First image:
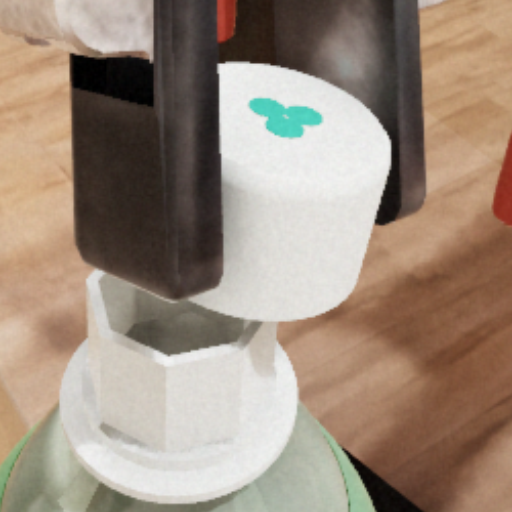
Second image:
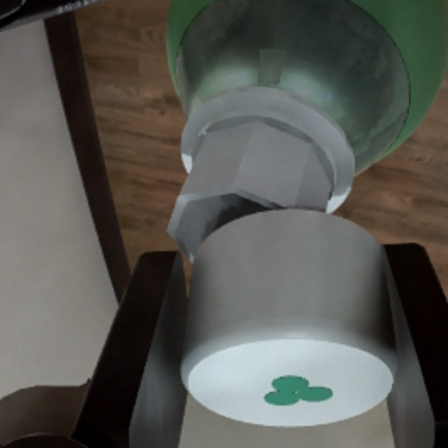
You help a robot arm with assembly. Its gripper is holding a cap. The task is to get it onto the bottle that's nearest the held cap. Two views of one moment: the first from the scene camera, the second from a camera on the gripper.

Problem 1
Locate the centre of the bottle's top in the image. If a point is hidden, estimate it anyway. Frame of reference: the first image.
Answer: (183, 288)

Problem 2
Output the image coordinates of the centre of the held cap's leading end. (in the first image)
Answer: (246, 242)

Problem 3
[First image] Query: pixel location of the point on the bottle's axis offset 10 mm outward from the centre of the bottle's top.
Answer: (183, 228)

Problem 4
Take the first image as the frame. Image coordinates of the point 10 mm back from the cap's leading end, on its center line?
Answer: (262, 177)

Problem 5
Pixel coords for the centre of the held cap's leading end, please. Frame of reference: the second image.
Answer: (290, 276)

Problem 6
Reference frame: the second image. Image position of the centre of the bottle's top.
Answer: (239, 242)

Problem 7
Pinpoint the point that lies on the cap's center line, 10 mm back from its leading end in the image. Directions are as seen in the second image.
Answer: (290, 332)

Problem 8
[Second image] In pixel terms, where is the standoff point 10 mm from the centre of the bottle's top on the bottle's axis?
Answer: (221, 293)

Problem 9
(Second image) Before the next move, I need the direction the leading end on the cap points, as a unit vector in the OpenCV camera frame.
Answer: [0.04, -0.73, 0.68]

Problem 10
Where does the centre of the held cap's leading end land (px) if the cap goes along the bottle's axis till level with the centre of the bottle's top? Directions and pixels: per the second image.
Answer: (295, 257)

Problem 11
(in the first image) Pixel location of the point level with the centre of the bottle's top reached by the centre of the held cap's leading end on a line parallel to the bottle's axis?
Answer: (245, 264)

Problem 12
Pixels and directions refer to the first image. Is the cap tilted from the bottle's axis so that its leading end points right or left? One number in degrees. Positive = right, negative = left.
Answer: -10

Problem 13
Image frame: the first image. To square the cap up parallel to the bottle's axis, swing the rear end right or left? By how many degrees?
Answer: 10 deg left

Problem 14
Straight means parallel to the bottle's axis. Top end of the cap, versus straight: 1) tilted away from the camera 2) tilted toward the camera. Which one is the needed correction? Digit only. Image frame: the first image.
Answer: 2

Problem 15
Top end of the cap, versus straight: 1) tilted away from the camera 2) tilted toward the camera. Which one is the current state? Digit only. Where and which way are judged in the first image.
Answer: 1

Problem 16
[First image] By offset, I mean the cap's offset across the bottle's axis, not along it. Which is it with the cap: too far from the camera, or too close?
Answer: Too far from the camera, 4.4 mm.
